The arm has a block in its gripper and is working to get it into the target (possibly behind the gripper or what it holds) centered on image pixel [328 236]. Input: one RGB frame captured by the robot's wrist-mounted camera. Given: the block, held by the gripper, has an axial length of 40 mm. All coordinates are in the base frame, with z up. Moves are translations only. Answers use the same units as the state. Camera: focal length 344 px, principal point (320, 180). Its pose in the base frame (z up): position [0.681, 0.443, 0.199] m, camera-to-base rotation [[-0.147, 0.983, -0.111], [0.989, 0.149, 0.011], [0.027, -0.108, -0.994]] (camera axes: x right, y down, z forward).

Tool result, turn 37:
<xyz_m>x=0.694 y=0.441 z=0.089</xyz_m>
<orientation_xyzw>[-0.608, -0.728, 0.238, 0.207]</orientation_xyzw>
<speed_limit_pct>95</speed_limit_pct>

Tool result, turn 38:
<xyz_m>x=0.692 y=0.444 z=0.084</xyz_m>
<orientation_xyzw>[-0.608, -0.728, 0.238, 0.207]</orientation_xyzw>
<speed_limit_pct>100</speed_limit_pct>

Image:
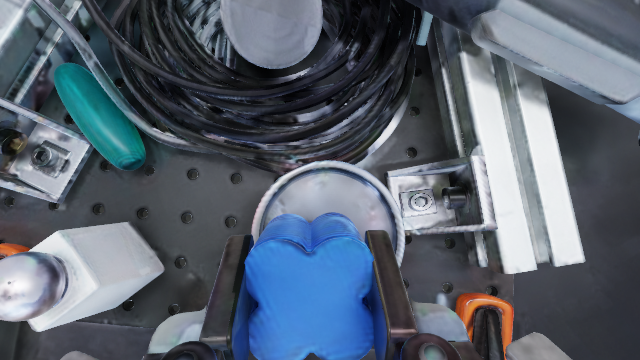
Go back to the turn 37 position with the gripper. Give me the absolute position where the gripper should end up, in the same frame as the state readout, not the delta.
x=0.694 y=0.441 z=0.089

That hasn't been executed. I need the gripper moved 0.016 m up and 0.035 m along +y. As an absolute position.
x=0.692 y=0.479 z=0.100
